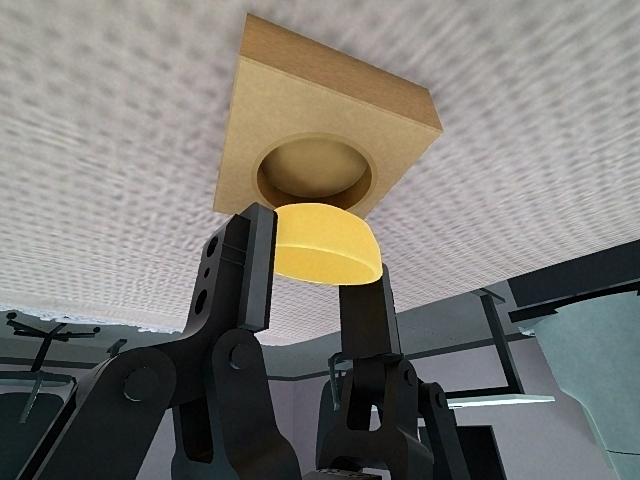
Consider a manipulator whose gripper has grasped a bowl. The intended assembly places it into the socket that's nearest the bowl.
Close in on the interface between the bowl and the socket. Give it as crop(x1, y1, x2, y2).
crop(200, 60, 420, 280)
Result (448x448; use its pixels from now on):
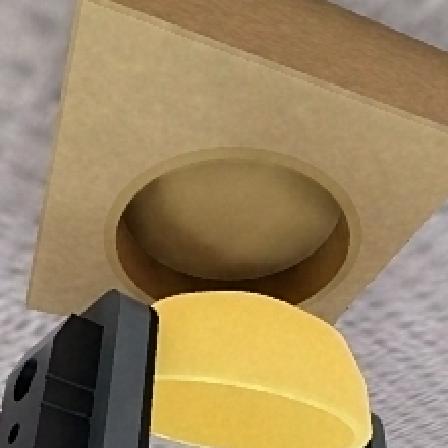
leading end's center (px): (247, 323)
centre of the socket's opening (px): (232, 251)
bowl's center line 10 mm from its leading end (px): (238, 372)
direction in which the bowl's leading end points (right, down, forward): [0.15, -0.93, 0.35]
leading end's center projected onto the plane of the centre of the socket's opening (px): (243, 250)

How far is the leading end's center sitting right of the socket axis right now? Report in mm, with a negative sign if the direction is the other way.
2.2

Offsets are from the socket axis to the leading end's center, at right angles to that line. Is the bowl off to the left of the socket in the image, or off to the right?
It's off to the right.

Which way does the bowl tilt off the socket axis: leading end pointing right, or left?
right

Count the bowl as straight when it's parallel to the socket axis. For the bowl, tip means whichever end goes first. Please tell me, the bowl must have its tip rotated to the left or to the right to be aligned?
To the left.

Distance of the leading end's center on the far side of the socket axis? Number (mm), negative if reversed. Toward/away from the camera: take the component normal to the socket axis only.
-0.2

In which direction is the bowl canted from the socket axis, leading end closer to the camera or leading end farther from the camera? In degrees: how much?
10.5° closer

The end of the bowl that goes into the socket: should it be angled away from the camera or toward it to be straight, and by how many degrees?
Away from the camera, 10.5°
